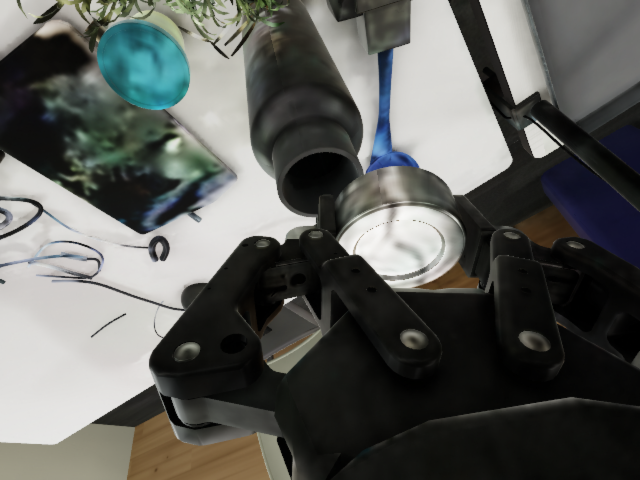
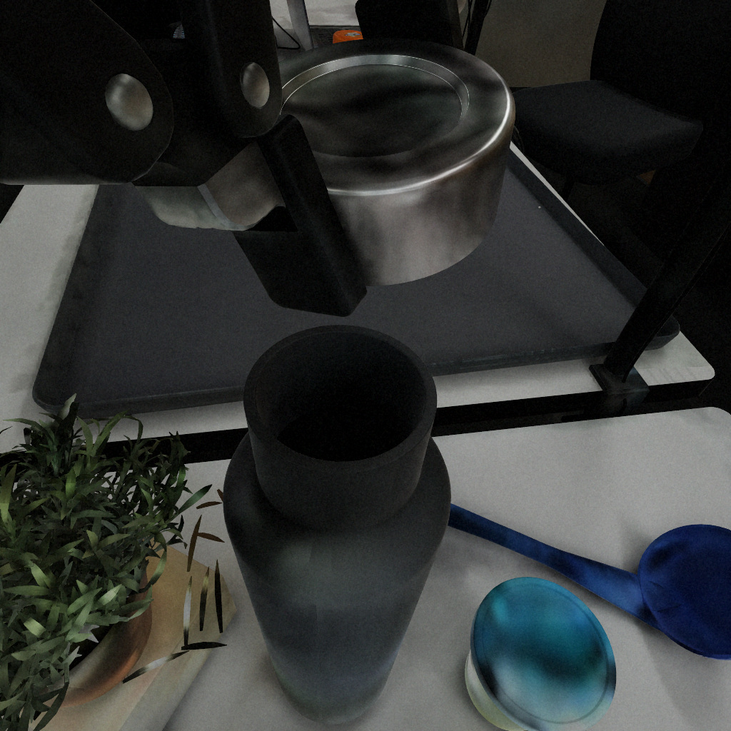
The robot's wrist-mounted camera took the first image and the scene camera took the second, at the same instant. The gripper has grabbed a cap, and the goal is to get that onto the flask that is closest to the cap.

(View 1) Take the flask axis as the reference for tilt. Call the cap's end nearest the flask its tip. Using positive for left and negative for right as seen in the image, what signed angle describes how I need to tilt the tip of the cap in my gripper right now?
10°
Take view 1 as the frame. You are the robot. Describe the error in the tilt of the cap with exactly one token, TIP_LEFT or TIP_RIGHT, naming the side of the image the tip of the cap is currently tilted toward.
TIP_RIGHT
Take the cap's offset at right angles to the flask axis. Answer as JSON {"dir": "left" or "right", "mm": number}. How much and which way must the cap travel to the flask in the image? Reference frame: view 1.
{"dir": "left", "mm": 27.6}
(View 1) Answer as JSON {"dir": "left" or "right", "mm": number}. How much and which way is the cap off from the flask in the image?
{"dir": "right", "mm": 27.6}
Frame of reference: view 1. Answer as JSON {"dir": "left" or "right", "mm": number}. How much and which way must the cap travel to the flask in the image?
{"dir": "left", "mm": 27.6}
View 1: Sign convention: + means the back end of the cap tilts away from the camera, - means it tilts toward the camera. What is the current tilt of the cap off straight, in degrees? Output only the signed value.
-5
